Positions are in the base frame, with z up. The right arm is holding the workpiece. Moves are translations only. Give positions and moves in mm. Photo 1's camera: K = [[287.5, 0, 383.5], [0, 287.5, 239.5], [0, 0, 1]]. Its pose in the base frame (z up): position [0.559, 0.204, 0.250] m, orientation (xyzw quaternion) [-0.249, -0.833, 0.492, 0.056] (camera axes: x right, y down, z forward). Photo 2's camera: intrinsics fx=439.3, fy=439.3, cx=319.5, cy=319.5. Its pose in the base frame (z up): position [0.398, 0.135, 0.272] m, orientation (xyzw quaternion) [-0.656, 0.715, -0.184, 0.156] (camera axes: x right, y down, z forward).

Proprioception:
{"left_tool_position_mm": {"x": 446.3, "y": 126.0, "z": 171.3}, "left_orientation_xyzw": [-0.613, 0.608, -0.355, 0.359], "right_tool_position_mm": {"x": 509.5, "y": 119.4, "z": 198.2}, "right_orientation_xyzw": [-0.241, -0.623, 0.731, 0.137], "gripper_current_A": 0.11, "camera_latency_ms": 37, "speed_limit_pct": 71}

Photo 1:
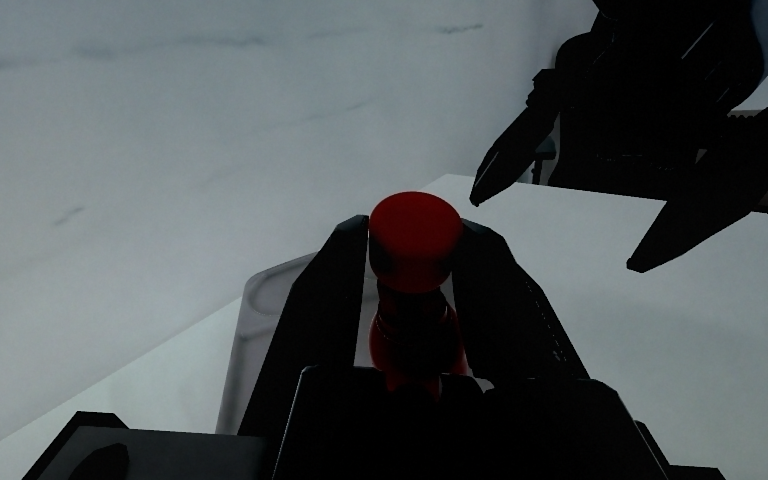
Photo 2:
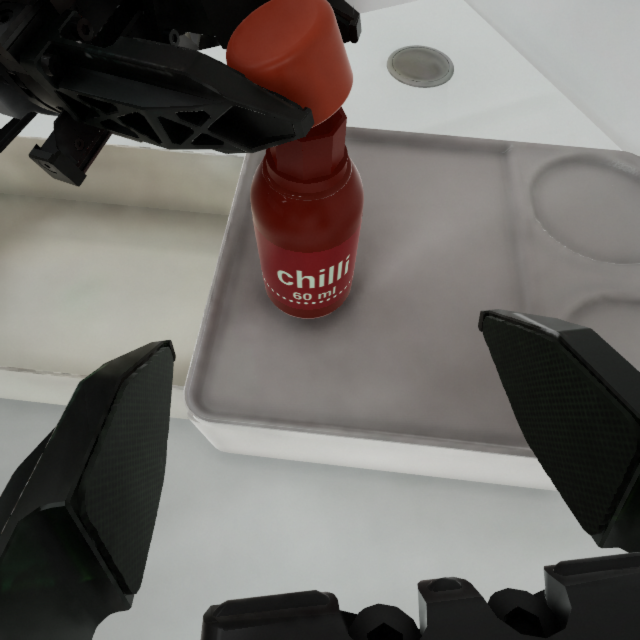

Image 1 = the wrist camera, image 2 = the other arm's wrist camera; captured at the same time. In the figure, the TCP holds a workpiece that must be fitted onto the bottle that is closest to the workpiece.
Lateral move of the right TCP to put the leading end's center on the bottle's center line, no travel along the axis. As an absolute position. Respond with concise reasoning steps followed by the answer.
Now at {"x": 509.5, "y": 119.4, "z": 198.2}
Move by {"x": 1.5, "y": -1.0, "z": 0.0}
x: 509.5 + 1.5 = 511.0
y: 119.4 - 1.0 = 118.4
z: 198.2 + 0.0 = 198.2
So: {"x": 511.0, "y": 118.4, "z": 198.2}
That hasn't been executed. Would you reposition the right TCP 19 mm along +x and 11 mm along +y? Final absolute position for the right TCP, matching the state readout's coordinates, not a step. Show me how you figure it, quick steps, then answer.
Now at {"x": 509.5, "y": 119.4, "z": 198.2}
Move by {"x": 19.0, "y": 11.0, "z": 0.0}
x: 509.5 + 19.0 = 528.5
y: 119.4 + 11.0 = 130.4
z: 198.2 + 0.0 = 198.2
So: {"x": 528.5, "y": 130.4, "z": 198.2}
